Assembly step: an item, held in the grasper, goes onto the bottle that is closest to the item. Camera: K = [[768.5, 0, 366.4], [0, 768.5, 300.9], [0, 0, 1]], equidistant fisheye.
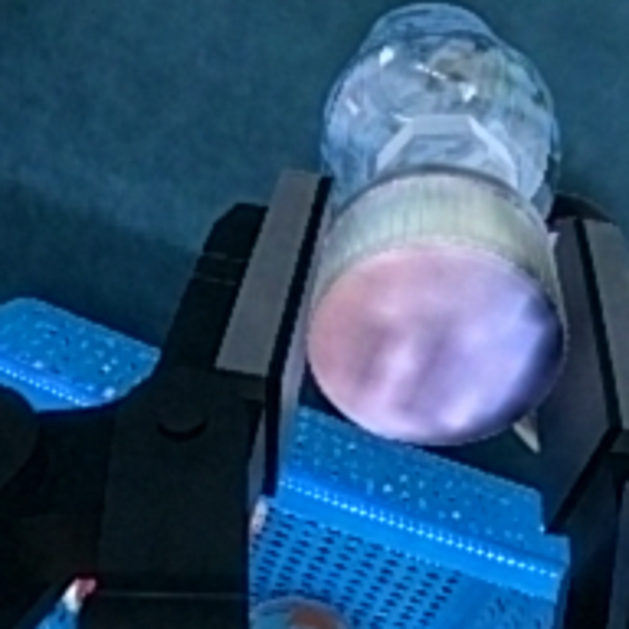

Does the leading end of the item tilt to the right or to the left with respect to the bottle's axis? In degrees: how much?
right, 2 degrees
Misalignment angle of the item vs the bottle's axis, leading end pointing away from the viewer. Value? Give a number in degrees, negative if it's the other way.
-9
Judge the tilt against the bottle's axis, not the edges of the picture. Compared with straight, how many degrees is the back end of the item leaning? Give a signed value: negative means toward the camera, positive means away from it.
+9°
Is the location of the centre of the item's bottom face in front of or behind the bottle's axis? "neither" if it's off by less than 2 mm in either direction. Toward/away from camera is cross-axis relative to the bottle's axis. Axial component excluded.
neither
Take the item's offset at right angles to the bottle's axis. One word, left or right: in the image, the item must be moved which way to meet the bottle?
right
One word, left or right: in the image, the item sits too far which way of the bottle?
left
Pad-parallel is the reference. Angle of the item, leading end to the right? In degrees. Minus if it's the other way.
0
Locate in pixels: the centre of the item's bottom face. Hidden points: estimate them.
(436, 266)
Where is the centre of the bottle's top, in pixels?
(446, 202)
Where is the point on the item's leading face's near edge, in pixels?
(425, 160)
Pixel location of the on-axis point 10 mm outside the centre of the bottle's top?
(448, 221)
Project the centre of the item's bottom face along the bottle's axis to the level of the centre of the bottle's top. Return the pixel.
(432, 199)
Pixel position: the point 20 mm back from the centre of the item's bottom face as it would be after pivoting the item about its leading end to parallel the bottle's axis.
(440, 332)
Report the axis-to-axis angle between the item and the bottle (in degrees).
10 degrees
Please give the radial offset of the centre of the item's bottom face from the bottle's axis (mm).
2.6 mm
